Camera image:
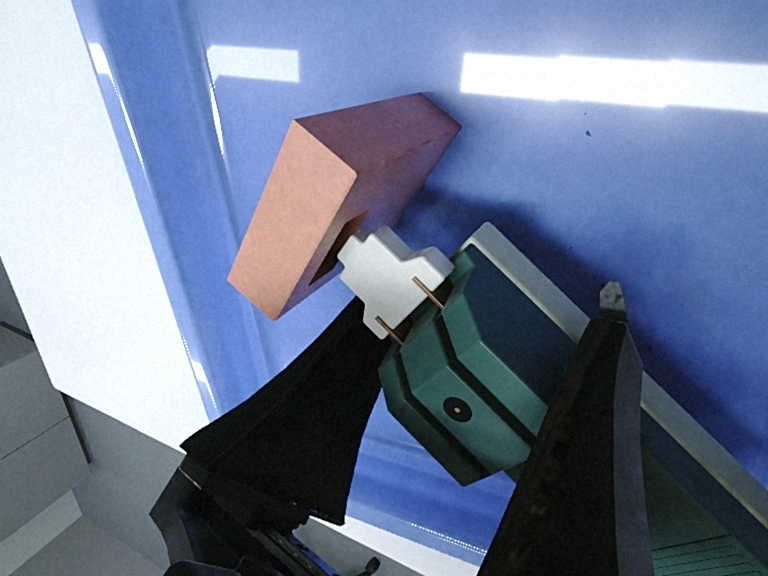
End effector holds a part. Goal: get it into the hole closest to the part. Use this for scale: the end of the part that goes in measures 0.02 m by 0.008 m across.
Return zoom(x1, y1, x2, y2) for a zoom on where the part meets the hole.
zoom(250, 80, 580, 410)
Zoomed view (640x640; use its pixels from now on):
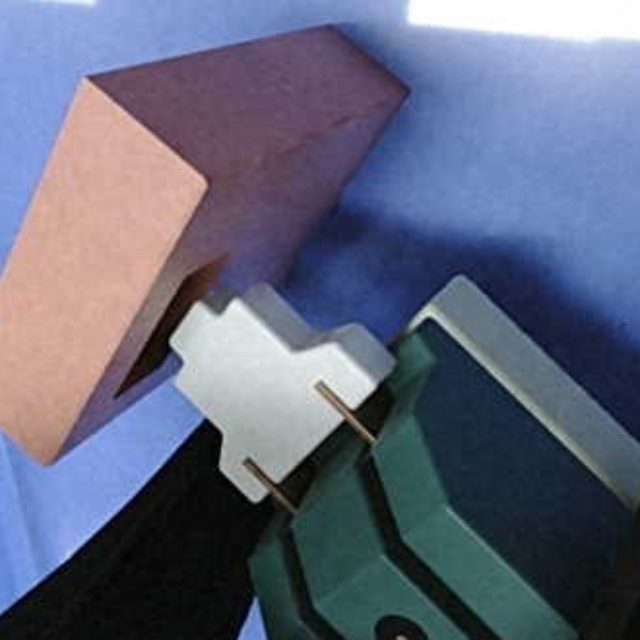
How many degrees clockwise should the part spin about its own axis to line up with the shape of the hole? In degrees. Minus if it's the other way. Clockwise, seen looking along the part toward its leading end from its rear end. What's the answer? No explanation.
3
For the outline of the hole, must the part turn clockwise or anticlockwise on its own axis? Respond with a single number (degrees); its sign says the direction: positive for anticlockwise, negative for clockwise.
-3
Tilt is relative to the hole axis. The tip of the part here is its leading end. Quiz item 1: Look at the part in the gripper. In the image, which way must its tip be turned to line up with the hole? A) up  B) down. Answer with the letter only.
B
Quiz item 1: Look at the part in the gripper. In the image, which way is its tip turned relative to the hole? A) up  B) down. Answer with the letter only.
A
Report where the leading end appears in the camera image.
[195, 311]
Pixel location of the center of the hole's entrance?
[171, 326]
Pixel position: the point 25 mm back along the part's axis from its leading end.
[318, 433]
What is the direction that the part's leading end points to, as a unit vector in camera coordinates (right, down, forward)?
[-0.71, -0.70, 0.06]
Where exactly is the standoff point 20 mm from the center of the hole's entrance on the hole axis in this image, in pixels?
[275, 416]
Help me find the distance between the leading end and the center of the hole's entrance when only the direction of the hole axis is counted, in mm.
1.3 mm
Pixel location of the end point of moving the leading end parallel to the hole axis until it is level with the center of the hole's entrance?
[189, 306]
